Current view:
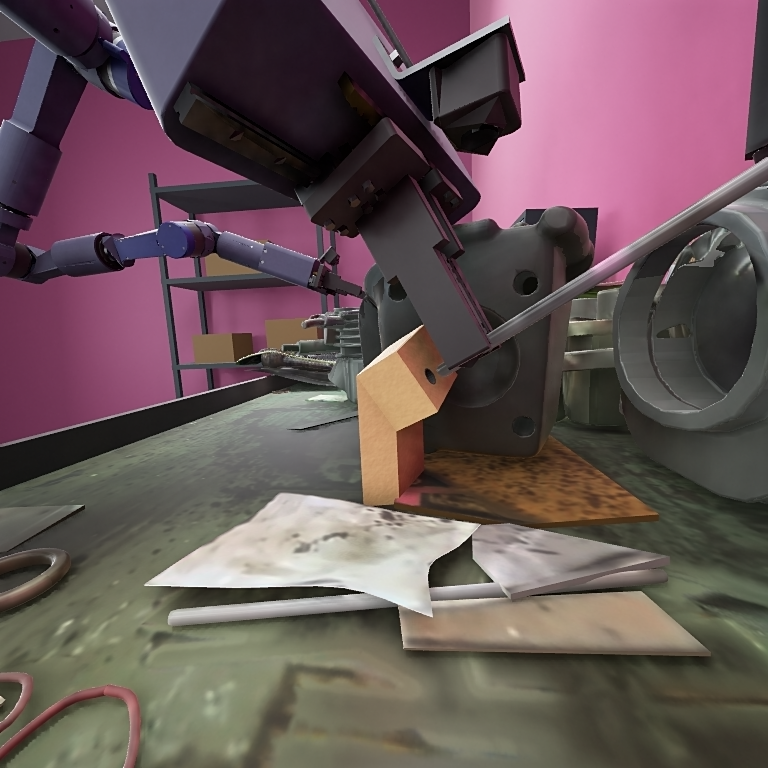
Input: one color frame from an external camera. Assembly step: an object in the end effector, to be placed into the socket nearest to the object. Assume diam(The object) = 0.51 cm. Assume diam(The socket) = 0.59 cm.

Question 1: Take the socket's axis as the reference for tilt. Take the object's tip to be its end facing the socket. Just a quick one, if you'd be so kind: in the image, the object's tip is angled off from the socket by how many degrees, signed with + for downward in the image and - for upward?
+3°
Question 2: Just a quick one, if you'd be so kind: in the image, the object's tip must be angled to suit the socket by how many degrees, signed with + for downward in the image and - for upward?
-3°
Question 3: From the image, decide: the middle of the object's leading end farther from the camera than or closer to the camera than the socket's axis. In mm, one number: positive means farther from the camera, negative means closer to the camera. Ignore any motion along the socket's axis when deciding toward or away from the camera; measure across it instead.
0
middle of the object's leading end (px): [440, 372]
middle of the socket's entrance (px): [430, 376]
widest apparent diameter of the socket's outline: 16 px
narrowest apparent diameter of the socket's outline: 7 px
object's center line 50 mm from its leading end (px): [569, 291]
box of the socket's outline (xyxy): [425, 369, 435, 383]
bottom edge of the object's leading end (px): [443, 378]
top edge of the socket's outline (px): [426, 369]
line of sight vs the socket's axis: 64°
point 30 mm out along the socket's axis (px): [500, 337]
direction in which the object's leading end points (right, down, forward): [-0.70, 0.47, 0.53]
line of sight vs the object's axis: 66°
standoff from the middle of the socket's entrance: 5 mm
